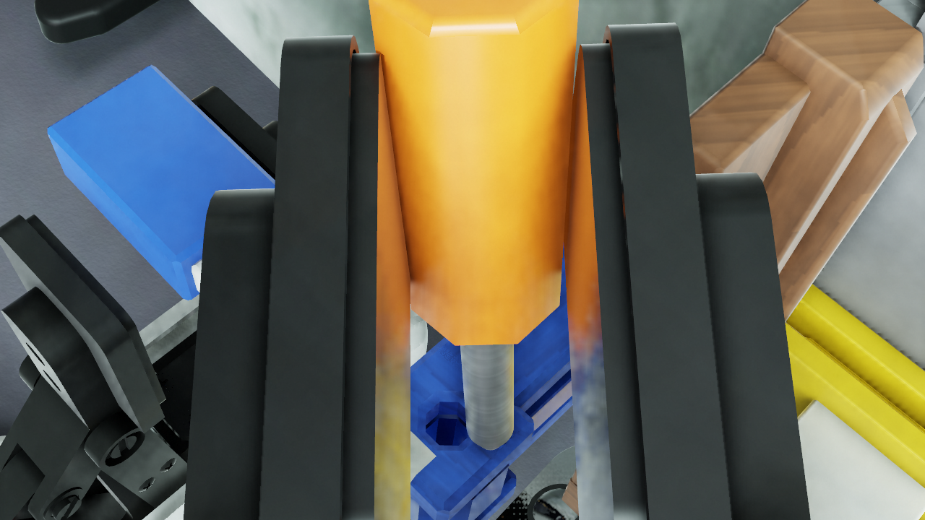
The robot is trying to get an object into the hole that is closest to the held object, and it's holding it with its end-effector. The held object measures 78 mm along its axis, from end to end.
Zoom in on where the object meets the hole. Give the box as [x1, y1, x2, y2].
[350, 230, 640, 520]
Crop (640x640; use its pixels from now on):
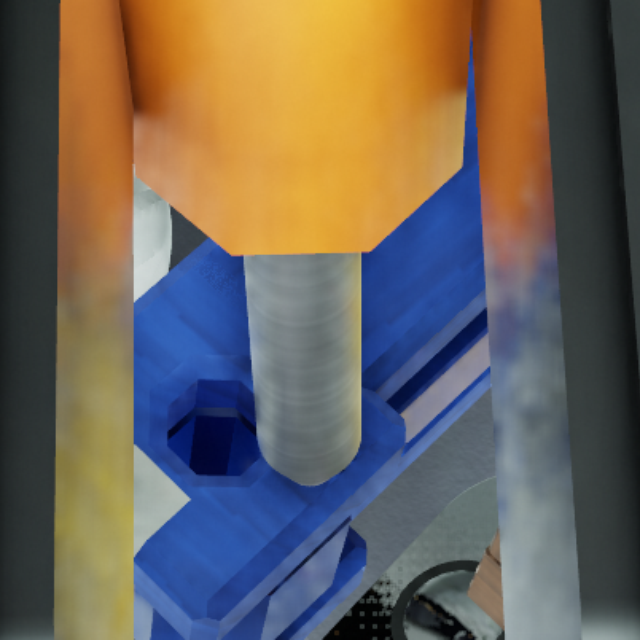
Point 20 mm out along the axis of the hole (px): [240, 283]

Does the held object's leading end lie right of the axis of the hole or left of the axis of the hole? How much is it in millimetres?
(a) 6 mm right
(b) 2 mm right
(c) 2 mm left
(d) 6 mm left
a

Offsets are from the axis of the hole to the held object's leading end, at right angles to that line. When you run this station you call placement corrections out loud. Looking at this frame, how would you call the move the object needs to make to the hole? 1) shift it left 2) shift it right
1
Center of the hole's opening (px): [219, 420]

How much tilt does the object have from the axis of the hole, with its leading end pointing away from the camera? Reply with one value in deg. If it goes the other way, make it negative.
-4

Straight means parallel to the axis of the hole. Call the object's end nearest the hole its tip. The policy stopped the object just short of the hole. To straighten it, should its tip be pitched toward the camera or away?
Its tip should be pitched away from the camera.

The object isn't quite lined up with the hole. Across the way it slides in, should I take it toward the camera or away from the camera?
away

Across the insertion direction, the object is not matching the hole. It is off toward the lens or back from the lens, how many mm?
Toward the lens, 5 mm.
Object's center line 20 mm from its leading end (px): [303, 293]

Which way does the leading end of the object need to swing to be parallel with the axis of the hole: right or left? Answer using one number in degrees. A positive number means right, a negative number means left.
-7

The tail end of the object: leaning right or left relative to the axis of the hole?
Left
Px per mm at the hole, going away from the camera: 14.8
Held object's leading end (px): [310, 464]
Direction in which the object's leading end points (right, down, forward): [0.04, 0.58, 0.81]
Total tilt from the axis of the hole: 8°
